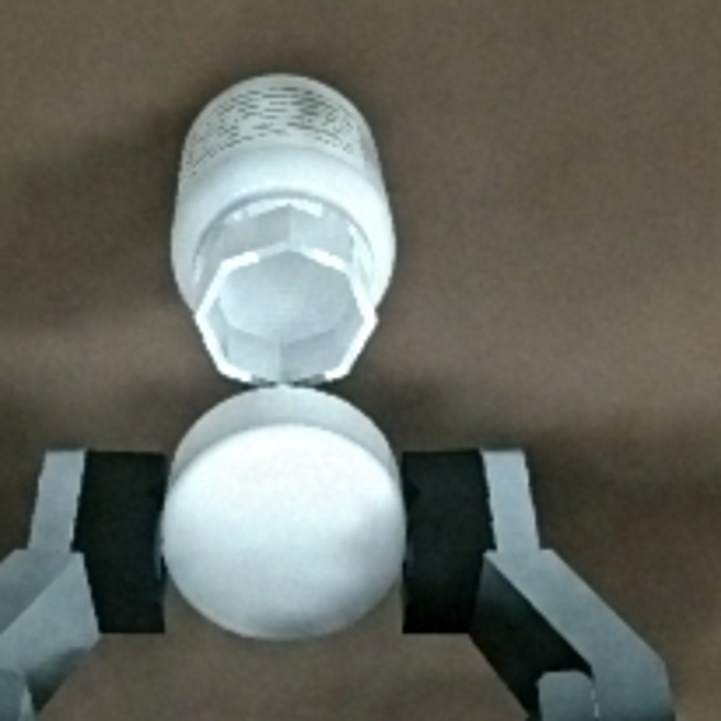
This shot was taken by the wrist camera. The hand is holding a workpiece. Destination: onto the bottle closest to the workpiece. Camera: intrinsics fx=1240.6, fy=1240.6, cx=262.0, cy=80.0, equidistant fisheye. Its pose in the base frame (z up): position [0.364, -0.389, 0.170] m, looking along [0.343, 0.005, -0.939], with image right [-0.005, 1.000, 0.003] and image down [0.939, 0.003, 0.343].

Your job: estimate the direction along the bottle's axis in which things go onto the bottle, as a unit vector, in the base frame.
[0.00, 0.00, -1.00]
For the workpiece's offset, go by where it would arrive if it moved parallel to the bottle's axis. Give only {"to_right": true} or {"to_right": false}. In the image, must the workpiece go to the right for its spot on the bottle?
{"to_right": true}
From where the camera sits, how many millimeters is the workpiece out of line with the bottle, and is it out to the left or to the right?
1 mm, to the left
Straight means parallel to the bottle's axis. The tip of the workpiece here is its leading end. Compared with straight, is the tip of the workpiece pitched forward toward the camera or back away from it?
The tip is pitched back away from the camera.
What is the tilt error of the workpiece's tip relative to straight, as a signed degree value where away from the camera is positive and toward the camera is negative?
+13.5°
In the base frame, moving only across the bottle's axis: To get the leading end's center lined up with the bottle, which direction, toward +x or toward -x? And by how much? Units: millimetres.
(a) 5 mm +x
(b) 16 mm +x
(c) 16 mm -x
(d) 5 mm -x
c
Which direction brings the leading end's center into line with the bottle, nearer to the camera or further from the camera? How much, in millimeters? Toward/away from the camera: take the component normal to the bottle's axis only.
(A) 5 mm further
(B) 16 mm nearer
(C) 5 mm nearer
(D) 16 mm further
B
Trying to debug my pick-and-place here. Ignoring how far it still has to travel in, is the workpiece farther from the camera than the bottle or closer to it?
Farther
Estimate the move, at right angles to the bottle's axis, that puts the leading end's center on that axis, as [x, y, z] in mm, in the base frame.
[-15.7, 0.4, 0.0]
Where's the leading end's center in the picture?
(284, 491)
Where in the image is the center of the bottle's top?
(285, 320)
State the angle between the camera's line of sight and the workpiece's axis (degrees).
25.5°
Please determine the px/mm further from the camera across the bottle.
6.4
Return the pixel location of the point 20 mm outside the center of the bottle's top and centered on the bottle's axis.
(289, 405)
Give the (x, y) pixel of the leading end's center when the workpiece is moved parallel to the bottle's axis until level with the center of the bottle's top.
(281, 415)
